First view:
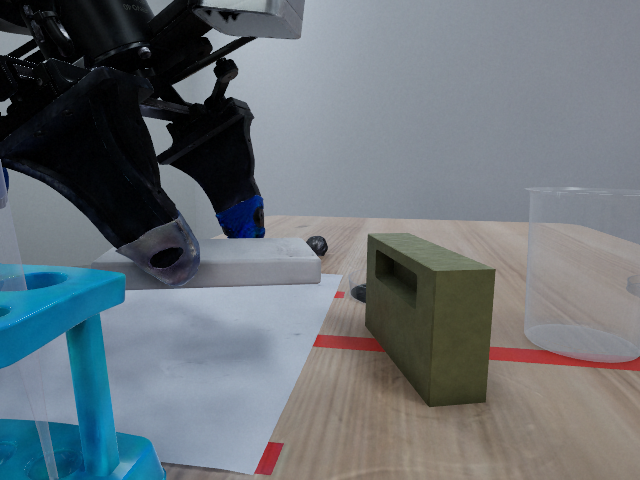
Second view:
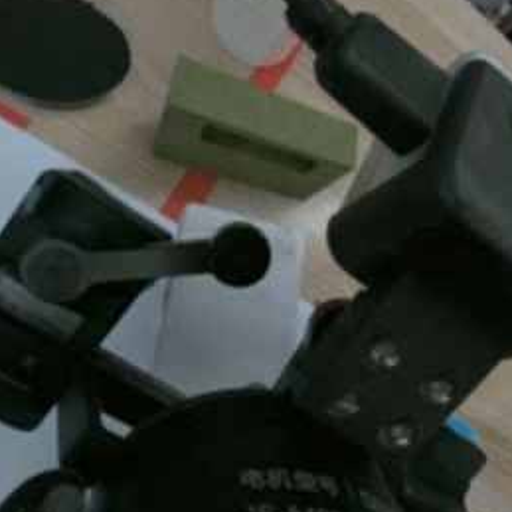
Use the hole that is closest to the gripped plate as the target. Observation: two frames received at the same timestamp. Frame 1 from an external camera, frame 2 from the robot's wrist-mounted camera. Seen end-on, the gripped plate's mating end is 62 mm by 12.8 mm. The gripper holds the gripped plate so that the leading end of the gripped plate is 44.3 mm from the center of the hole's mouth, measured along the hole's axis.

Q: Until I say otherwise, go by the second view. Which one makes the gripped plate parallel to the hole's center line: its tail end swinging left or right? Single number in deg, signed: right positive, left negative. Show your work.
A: Leading end at (246, 219)
50 mm back along its center line: (231, 321)
If it were straight, that would be at (230, 321)
The difference has a component of 0.7 px right
At about 2.2 px/mm, that's 0.7 / 2.2 = 0.3 mm
Its tail end leans asin(0.3 / 50) = 0° that way
=> 0

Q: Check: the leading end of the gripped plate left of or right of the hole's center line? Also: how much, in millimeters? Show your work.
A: Leading end at (246, 219), hole at (260, 151)
Gap along the axis ≈ 44.3 mm
Pushed straight in, it lands at (258, 140)
Its miss has a component of 3.5 px left
Scale that way ≈ 1.85 px/mm
Offset = 3.5 / 1.85 = 1.9 mm
=> left, 1.9 mm

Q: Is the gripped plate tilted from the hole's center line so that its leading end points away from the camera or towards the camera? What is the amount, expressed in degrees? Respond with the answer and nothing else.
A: 0 degrees

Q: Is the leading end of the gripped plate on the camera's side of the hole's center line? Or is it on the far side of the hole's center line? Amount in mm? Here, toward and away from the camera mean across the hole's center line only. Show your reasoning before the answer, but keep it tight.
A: The second view: leading end at (246, 219), hole at (260, 151)
The first view: leading end at (311, 258), hole at (393, 275)
Let g be the gap along the axis, d the offset away from the second view's camera, and s the offset to the right in the second view
s ≈ -1.9 mm
In the second view it looks 33.4 mm out along the axis: 0.87 g + 0.49 d = 33.4
In the first view it looks -10.8 mm across the axis (down is positive): 1.0 d - 0.05 s = -10.8
Solving: g = 44.5 mm, d = -10.9 mm
=> camera's side, 10.9 mm
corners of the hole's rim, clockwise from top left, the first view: (376, 248), (417, 274), (415, 310), (375, 276)
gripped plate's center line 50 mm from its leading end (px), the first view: (215, 260)
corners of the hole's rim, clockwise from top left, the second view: (205, 123), (320, 163), (305, 174), (198, 139)
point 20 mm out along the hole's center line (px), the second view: (255, 184)
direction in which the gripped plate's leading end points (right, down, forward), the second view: [0.11, -0.95, 0.29]
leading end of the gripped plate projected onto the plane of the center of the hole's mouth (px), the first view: (391, 256)
